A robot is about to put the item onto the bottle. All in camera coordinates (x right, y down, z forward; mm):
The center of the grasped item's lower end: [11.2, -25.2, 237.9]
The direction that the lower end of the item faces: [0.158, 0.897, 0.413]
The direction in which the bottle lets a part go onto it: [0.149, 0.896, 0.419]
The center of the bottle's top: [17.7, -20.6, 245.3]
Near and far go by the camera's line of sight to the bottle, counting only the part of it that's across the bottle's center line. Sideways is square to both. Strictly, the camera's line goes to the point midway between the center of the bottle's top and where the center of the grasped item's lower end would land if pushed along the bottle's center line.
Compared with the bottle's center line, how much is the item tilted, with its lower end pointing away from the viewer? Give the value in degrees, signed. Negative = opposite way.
0

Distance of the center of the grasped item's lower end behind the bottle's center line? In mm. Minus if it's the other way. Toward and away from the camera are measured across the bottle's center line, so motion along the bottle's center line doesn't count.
-4.8

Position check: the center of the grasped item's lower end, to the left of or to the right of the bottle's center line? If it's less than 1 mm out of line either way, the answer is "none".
Left

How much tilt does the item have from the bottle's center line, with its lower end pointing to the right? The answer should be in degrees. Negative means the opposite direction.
1
